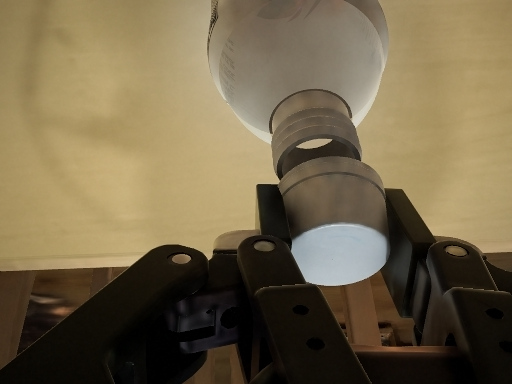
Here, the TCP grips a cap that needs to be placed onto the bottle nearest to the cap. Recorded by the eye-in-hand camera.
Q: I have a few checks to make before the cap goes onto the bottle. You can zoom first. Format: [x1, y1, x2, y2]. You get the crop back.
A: [260, 90, 450, 280]
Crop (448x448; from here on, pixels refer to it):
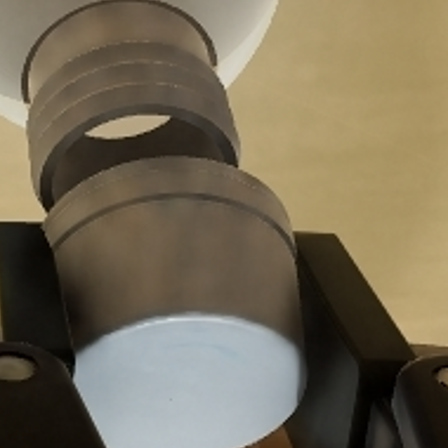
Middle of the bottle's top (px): (138, 182)
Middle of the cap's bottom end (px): (162, 248)
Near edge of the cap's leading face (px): (145, 156)
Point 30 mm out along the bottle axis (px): (172, 366)
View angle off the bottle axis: 43.1°
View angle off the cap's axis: 47.6°
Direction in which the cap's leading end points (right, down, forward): [-0.01, -0.73, 0.68]
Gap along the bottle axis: 4 mm
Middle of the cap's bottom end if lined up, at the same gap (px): (142, 201)
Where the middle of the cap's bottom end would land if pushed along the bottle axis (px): (158, 228)
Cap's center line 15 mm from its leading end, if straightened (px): (179, 336)
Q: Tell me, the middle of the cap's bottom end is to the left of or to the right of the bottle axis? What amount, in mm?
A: 1 mm right
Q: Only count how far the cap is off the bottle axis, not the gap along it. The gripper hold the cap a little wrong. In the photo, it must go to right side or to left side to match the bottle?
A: Left side
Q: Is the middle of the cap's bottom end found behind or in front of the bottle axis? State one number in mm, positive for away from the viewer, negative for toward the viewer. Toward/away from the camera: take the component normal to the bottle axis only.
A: 9
